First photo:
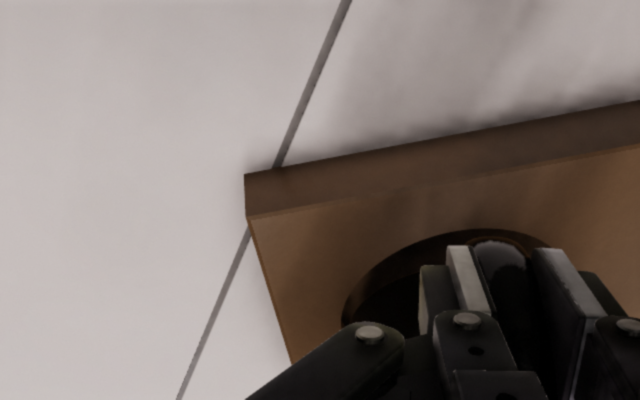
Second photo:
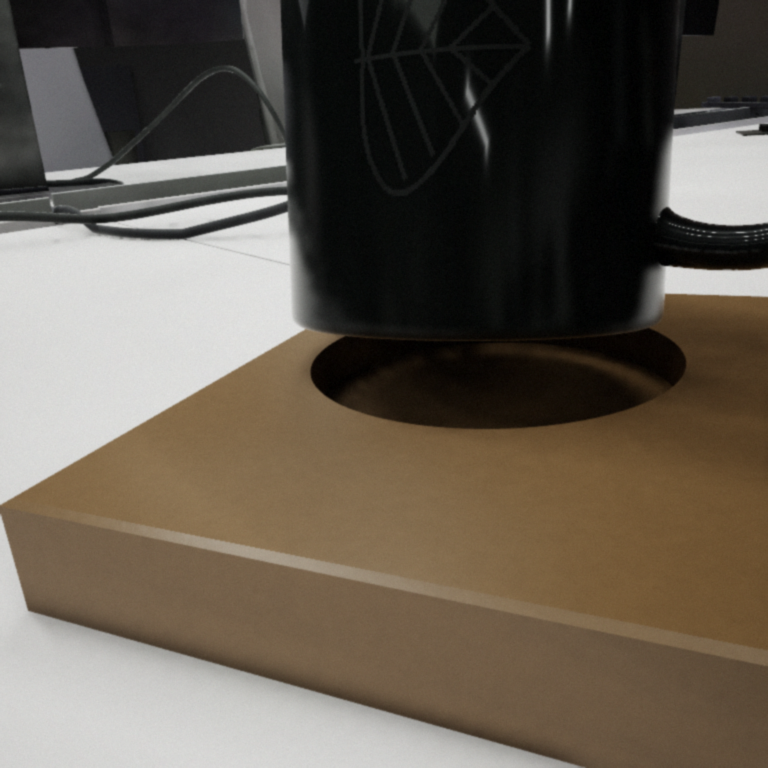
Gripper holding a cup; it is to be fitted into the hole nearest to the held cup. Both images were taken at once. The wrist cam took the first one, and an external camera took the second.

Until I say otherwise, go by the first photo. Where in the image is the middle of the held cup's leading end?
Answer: (461, 336)
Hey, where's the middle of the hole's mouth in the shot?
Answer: (454, 311)
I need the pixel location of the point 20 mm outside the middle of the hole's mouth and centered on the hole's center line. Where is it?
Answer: (470, 357)
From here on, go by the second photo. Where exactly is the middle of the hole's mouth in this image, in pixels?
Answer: (491, 354)
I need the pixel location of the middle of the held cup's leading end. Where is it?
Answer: (472, 320)
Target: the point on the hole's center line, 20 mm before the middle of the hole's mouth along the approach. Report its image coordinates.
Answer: (489, 268)
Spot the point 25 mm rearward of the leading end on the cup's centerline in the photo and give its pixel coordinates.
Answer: (473, 208)
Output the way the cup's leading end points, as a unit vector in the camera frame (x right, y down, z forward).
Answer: [0.01, 0.98, 0.18]
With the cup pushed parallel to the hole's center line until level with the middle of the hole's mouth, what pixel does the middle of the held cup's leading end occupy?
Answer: (473, 353)
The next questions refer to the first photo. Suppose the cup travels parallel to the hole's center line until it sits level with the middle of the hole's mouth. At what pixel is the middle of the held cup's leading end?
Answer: (455, 318)
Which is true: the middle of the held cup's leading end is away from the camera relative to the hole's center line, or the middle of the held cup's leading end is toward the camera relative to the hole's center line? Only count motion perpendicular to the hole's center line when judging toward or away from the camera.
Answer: Away
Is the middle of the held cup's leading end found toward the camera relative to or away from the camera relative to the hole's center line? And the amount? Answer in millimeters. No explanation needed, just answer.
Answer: Away, 4.2 mm
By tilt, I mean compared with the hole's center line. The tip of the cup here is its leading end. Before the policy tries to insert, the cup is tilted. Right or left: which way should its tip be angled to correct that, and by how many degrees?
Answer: Left, 11 degrees
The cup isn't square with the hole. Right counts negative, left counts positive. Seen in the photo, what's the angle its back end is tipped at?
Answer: 11°
